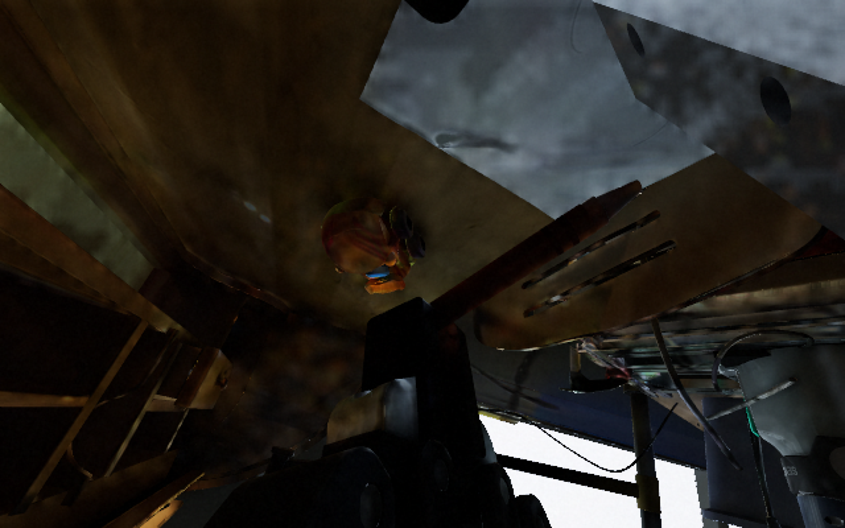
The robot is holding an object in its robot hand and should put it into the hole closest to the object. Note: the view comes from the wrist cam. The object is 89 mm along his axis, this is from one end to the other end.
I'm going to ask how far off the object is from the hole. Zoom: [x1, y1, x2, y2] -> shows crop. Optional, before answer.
[375, 0, 845, 470]
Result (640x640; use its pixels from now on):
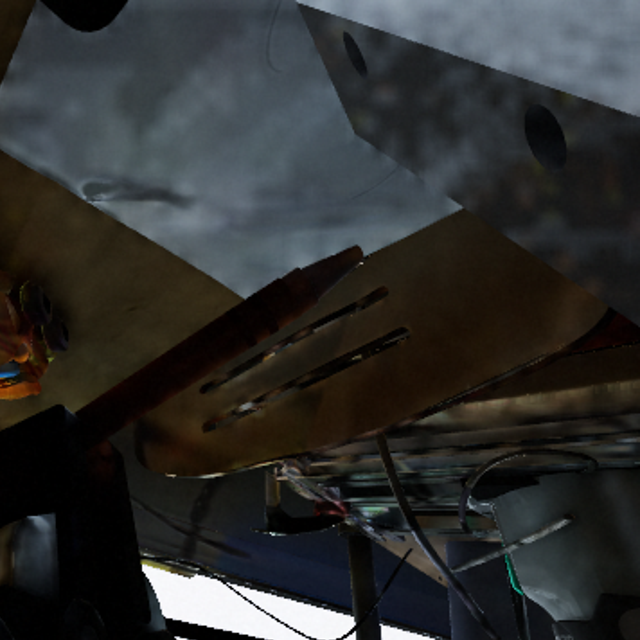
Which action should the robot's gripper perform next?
Tilt the object's back end 13 degrees further from the camera, pivoting on its leading end. Then push it straight in.
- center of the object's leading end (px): (360, 251)
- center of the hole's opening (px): (544, 139)
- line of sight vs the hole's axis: 68 degrees
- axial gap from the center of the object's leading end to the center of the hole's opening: 28.6 mm
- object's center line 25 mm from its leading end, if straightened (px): (241, 325)
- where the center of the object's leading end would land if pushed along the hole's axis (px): (545, 138)
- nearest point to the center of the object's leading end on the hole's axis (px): (360, 252)
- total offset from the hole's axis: 0.4 mm
